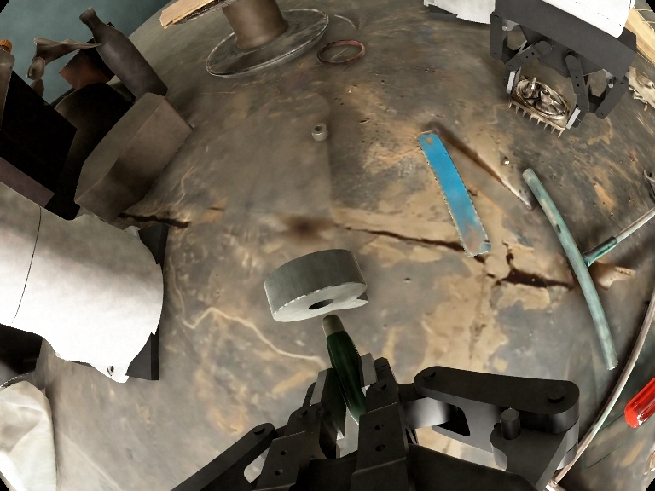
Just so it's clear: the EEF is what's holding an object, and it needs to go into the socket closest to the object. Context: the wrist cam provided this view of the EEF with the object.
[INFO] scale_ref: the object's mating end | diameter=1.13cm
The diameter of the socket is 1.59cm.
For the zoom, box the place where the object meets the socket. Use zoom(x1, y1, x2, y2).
zoom(260, 280, 390, 410)
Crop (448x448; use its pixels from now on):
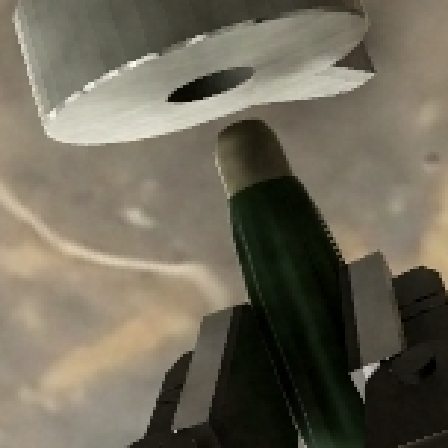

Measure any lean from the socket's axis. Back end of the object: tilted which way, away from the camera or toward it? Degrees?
Toward the camera, 9°

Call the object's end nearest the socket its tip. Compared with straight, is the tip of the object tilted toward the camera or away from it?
The tip is tilted 9° away from the camera.

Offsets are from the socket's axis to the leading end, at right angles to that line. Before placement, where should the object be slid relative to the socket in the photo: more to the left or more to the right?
It should be slid more to the left.

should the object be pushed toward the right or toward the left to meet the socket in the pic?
toward the left

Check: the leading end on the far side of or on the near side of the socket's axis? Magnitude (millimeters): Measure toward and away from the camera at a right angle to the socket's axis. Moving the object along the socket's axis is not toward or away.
far side, 2.0 mm

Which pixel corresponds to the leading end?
(238, 125)

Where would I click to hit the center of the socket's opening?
(211, 85)

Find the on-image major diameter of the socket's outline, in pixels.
94 px

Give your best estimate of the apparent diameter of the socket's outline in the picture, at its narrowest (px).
22 px

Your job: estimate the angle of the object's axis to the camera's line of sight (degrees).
71 degrees

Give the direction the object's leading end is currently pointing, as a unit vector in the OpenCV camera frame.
[-0.32, -0.77, 0.55]

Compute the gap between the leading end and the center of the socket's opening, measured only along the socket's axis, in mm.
7.6 mm

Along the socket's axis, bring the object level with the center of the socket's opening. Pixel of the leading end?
(223, 84)
